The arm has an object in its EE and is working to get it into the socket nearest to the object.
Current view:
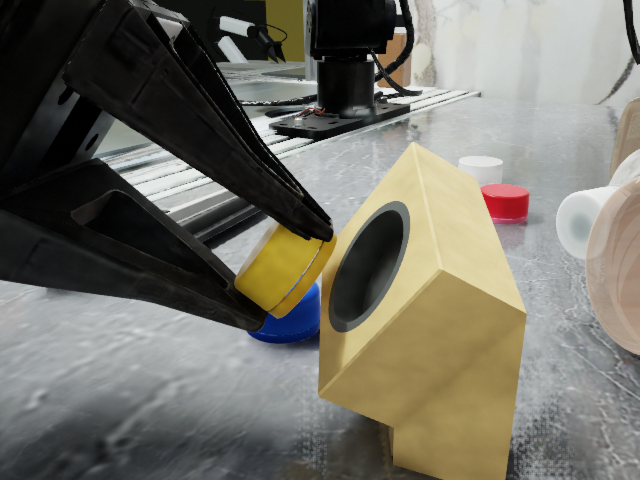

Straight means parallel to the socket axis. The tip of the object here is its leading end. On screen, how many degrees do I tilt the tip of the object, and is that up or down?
10°, up
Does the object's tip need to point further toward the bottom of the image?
No
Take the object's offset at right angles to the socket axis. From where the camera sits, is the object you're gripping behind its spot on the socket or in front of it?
Behind
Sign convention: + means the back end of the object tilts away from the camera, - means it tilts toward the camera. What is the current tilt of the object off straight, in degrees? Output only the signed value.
+7
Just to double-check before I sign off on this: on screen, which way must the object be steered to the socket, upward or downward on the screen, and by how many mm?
Upward, 10.2 mm
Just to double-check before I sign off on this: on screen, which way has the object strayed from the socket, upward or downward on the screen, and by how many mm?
Downward, 10.2 mm
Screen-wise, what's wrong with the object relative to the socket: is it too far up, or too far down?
It's too far down on the screen.
